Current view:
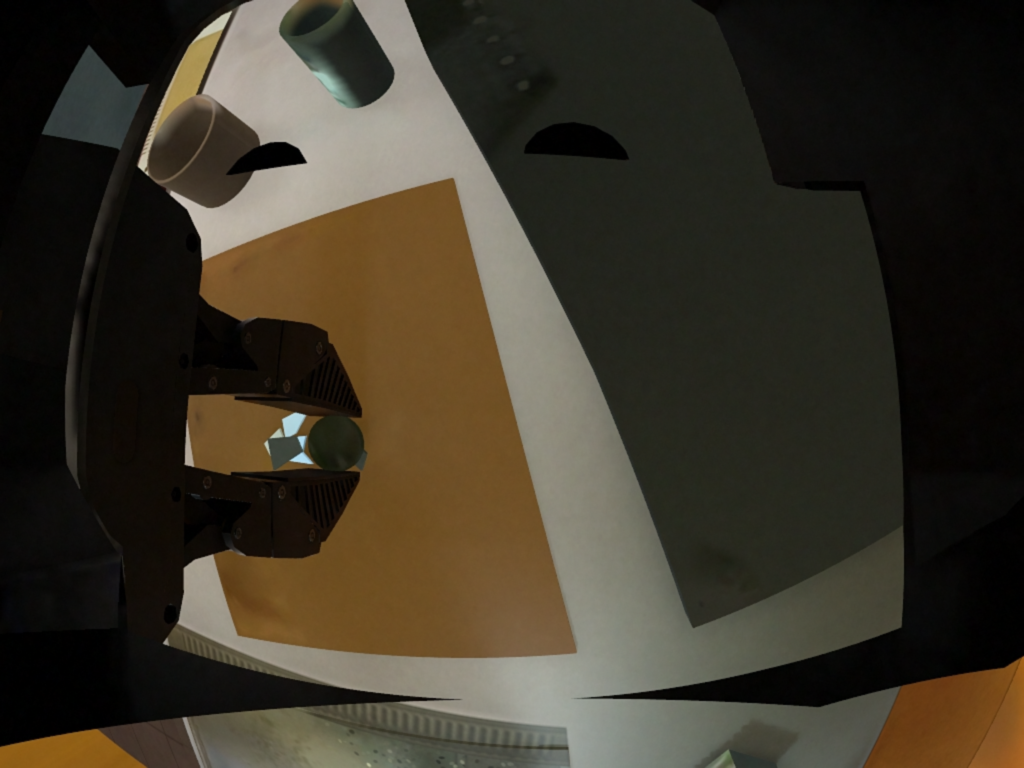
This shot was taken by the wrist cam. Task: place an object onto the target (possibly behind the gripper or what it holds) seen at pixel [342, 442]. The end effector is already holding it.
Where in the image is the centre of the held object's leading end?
[338, 442]
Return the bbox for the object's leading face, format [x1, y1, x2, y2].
[312, 415, 364, 470]
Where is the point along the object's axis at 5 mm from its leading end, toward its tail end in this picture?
[334, 443]
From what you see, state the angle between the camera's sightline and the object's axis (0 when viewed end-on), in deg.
19
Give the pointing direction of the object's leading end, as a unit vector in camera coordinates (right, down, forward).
[-0.06, 0.03, 1.00]
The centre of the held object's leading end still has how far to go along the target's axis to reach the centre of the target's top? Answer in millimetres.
4.9 mm
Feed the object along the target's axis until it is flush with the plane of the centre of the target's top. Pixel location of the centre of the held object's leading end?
[343, 441]
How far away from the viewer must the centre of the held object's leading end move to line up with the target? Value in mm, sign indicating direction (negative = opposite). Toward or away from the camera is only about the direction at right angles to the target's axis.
0.4
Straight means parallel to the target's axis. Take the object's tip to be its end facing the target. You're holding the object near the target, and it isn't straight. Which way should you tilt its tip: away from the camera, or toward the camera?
toward
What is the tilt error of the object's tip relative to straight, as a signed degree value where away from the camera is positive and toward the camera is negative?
+11°
